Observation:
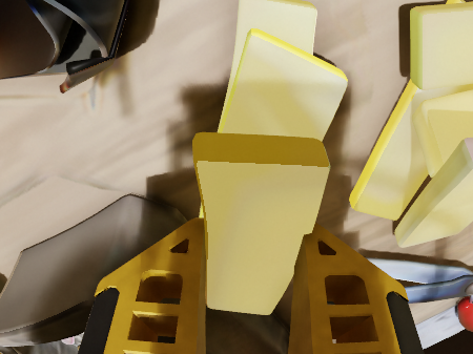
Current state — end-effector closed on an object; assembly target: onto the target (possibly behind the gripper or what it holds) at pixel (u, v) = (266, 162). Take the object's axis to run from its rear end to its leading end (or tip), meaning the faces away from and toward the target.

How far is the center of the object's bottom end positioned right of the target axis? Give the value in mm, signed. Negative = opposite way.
-8.7

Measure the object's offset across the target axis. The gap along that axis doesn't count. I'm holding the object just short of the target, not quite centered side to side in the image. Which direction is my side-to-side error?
Leftward.

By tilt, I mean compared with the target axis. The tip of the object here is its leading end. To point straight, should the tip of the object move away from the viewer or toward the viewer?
away

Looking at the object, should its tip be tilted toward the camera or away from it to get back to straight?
away

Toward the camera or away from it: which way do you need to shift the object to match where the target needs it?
Toward

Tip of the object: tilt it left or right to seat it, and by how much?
Left by 6°

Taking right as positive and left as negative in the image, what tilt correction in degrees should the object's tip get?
-6°

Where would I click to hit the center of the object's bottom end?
(249, 237)

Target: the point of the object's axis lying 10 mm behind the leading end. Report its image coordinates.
(250, 264)

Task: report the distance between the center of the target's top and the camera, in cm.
13.4 cm

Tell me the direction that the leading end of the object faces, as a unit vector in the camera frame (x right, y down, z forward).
[0.01, -0.72, 0.70]

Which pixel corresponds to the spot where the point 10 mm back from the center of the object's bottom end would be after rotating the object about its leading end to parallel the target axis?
(252, 260)

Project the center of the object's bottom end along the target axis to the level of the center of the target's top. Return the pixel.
(247, 212)

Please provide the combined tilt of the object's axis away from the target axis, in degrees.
14
